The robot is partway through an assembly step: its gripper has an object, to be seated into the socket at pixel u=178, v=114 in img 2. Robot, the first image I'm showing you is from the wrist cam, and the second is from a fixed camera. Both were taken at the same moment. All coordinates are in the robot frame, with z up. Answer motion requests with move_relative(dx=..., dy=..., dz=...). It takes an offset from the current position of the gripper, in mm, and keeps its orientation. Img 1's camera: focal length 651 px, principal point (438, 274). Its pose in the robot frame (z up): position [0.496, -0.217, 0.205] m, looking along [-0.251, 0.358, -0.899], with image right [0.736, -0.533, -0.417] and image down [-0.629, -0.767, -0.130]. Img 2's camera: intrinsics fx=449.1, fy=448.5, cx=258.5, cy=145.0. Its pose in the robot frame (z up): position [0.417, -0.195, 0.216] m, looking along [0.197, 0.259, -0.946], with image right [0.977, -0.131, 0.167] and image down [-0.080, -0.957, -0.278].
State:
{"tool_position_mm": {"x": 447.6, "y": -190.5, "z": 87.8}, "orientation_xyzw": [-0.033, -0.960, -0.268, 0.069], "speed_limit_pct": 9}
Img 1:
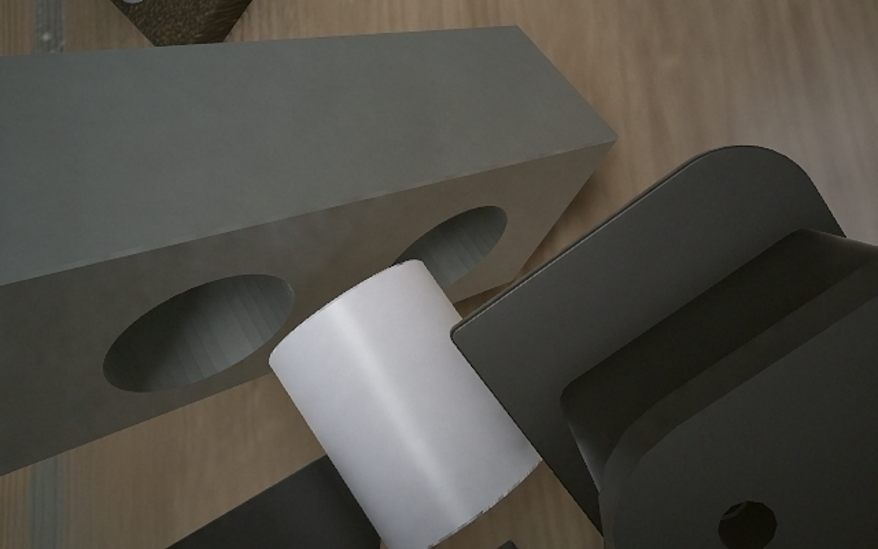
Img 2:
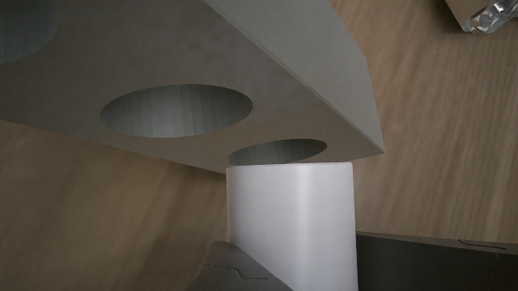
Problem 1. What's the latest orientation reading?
[-0.033, -0.960, -0.268, 0.069]
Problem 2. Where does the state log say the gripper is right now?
{"x": 447.6, "y": -190.5, "z": 87.8}
